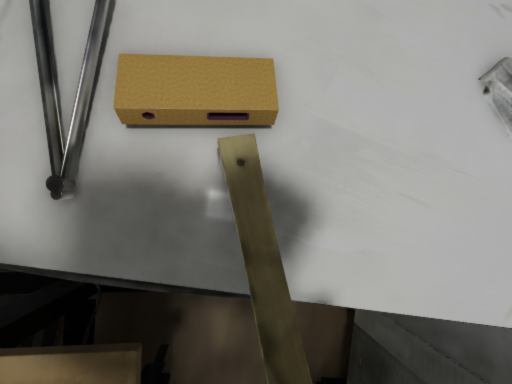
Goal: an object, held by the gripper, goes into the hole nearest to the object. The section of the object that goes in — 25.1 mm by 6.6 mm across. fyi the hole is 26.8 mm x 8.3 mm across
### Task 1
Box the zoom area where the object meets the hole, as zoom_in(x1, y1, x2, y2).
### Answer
zoom_in(90, 70, 330, 310)
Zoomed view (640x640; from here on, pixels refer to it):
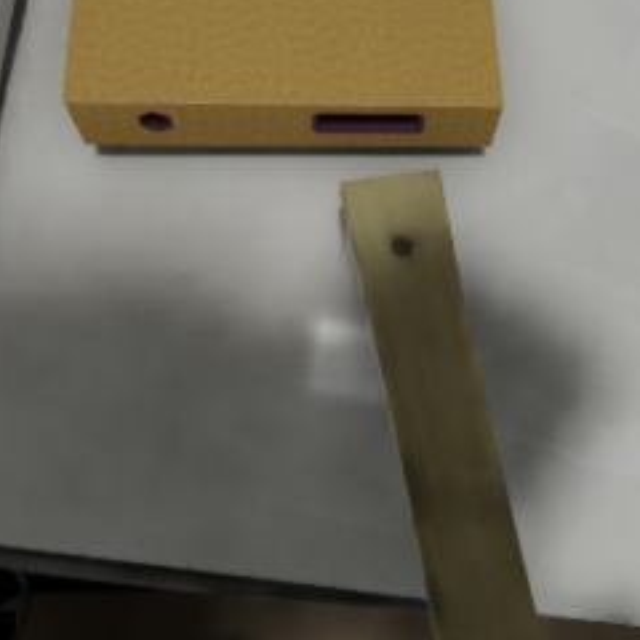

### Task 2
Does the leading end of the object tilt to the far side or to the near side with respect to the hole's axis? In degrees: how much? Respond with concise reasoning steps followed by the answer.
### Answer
If it were straight, the object would be seen about 60° from end-on
It's seen about 57° from end-on
Its rear end leans 60 - 57 = 3° to the near side, so its leading end points to the far side
=> Far side, 3 degrees

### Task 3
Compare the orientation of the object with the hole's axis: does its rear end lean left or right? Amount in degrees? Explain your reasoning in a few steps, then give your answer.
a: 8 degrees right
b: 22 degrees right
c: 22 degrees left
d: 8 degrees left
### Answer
Leading end at (389, 179)
50 mm back along its center line: (430, 365)
If it were straight, that would be at (399, 373)
The difference has a component of 31.5 px right
At about 4.44 px/mm, that's 31.5 / 4.44 = 7.1 mm
Its rear end leans asin(7.1 / 50) = 8° that way, so its leading end points left
=> a

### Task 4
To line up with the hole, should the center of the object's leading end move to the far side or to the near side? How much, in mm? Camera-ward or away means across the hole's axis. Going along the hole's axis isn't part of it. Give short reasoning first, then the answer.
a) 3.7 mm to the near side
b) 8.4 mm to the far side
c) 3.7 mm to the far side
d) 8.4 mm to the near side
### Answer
Leading end at (389, 179), hole at (368, 123)
Gap along the axis ≈ 18.7 mm
Pushed straight in, it lands at (386, 114)
Its miss has a component of 8.2 px to the near side
Scale that way ≈ 2.24 px/mm
Offset = 8.2 / 2.24 = 3.7 mm
=> c
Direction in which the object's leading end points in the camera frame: [-0.21, -0.90, 0.39]
